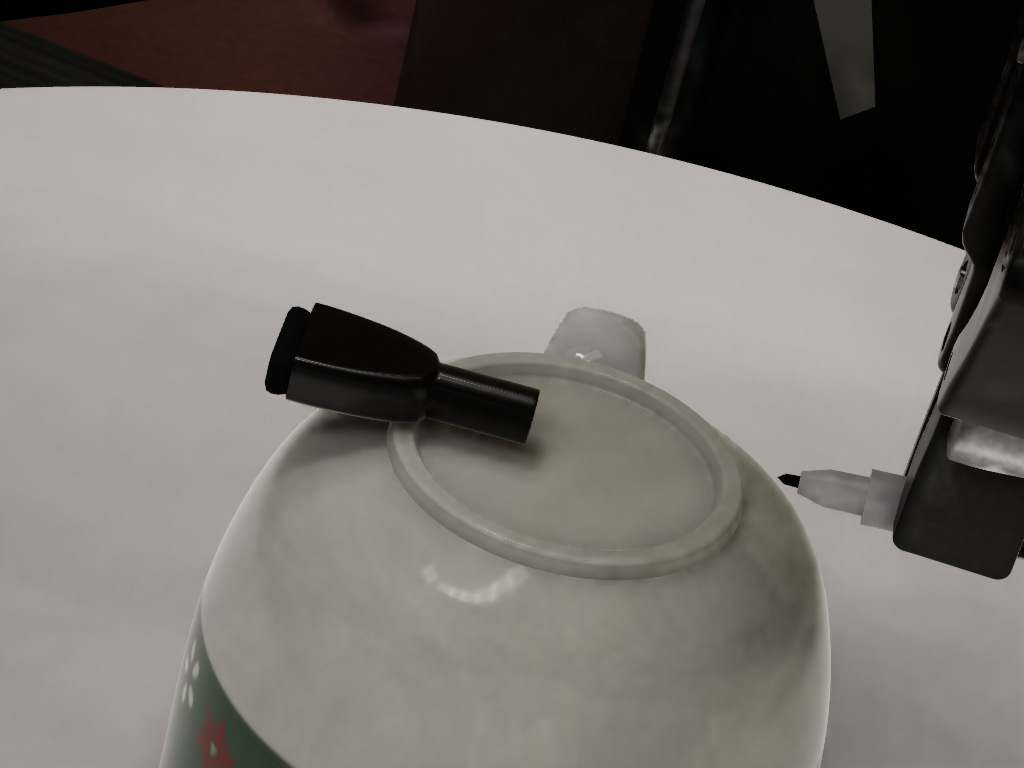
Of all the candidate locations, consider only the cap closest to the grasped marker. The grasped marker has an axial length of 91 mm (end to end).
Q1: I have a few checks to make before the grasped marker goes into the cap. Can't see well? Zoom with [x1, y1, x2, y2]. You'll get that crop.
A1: [330, 0, 950, 620]
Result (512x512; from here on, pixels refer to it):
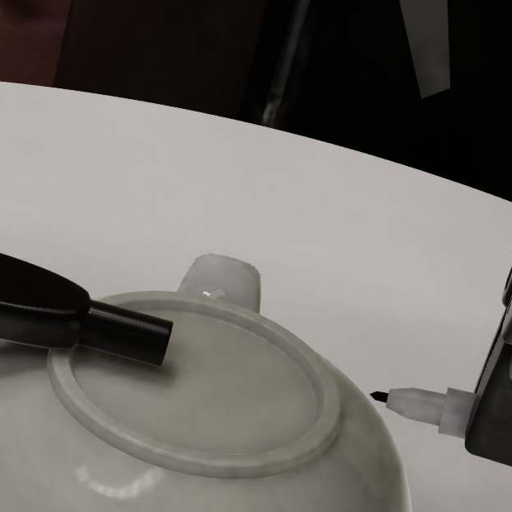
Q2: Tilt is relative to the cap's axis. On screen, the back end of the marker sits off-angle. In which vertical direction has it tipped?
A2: Up
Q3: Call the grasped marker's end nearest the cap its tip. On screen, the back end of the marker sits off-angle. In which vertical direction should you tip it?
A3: Down
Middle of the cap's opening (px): (167, 344)
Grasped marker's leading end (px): (369, 394)
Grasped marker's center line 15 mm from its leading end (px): (438, 409)
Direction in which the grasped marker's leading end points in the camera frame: [-0.97, -0.21, 0.07]
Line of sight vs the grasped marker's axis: 90°
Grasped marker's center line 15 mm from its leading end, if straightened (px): (437, 412)
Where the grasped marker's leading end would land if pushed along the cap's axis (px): (169, 339)
